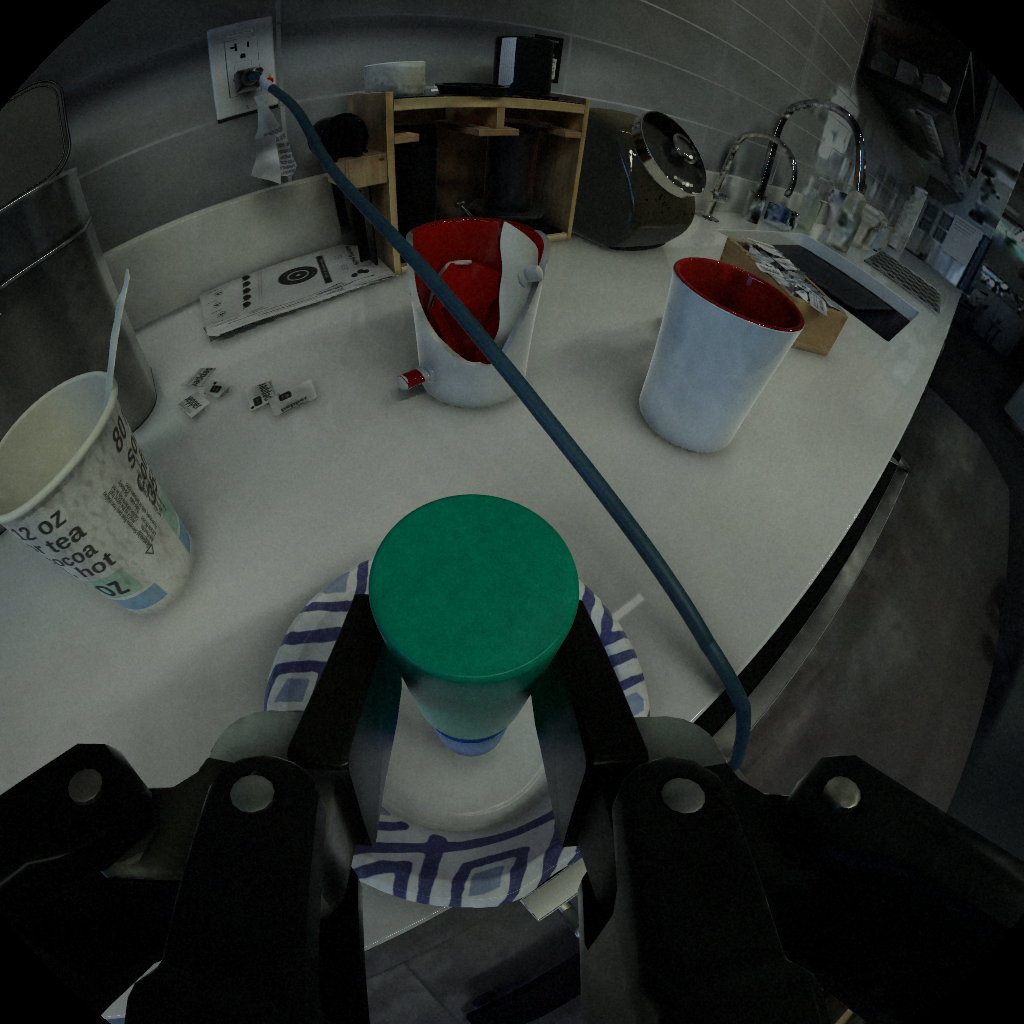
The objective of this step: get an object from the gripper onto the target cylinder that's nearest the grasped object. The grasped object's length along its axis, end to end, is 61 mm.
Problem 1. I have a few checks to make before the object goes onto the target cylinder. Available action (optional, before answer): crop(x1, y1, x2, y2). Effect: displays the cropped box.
crop(310, 550, 610, 850)
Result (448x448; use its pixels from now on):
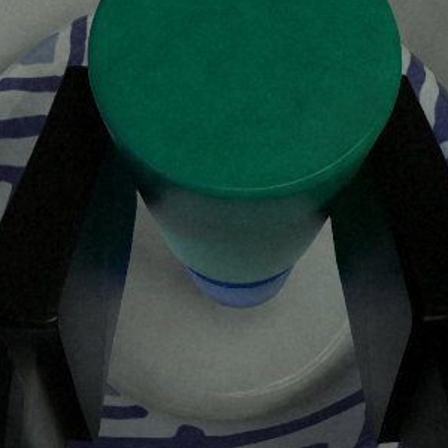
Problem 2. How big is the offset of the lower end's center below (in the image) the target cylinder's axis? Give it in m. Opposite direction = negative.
0.0026
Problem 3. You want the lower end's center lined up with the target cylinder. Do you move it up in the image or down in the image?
Up
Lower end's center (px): (238, 202)
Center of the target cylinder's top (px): (238, 219)
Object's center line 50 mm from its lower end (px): (243, 87)
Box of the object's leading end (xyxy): [154, 125, 321, 284]
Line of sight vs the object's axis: 13.5°
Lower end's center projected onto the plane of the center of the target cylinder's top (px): (239, 231)
